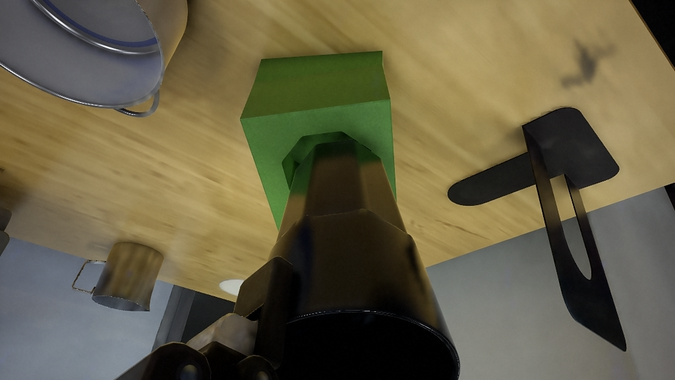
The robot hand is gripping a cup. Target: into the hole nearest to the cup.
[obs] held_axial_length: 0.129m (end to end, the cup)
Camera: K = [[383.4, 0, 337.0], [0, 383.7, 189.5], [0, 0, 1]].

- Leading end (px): [340, 177]
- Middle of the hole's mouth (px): [329, 172]
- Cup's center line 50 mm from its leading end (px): [342, 230]
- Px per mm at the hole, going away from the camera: 1.2
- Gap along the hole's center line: 14.7 mm
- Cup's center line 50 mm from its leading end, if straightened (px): [341, 236]
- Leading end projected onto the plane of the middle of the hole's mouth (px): [340, 163]
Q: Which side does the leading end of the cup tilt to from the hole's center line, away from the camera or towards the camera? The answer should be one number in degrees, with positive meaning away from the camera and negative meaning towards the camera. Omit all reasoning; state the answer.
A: 4.8
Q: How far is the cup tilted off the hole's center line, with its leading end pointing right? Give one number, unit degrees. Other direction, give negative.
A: -0.6
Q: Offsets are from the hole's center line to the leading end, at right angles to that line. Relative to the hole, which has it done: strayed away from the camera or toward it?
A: toward
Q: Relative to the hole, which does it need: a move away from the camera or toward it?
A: away
